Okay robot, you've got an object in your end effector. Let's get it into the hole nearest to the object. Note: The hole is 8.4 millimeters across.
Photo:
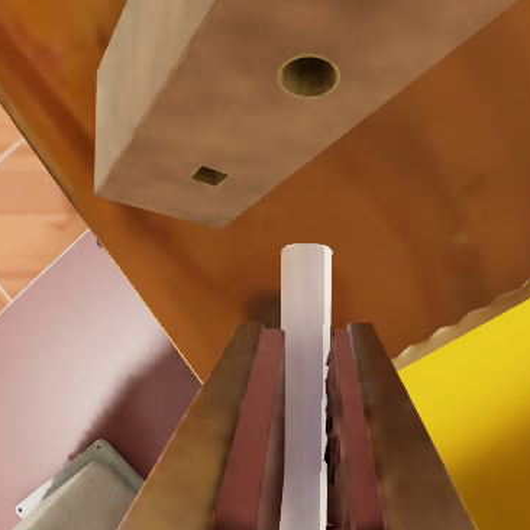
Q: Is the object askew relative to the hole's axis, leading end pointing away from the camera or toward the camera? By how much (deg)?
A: 11.6° toward

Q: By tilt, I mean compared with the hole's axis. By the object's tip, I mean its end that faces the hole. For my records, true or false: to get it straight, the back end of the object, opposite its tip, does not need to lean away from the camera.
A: True

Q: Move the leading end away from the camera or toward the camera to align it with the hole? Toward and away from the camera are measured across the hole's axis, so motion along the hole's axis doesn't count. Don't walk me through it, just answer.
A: Away

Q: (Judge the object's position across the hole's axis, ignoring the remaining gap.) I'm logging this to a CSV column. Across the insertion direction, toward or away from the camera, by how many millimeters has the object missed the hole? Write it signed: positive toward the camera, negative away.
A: 1.6
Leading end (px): (306, 247)
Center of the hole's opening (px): (308, 77)
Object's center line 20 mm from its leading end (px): (304, 386)
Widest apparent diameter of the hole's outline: 56 px
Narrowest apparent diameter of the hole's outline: 40 px
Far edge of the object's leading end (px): (306, 252)
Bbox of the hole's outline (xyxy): [280, 57, 336, 96]
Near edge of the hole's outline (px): (308, 56)
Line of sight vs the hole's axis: 53.8°

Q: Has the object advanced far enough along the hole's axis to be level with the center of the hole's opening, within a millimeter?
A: No
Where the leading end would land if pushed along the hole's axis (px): (307, 70)
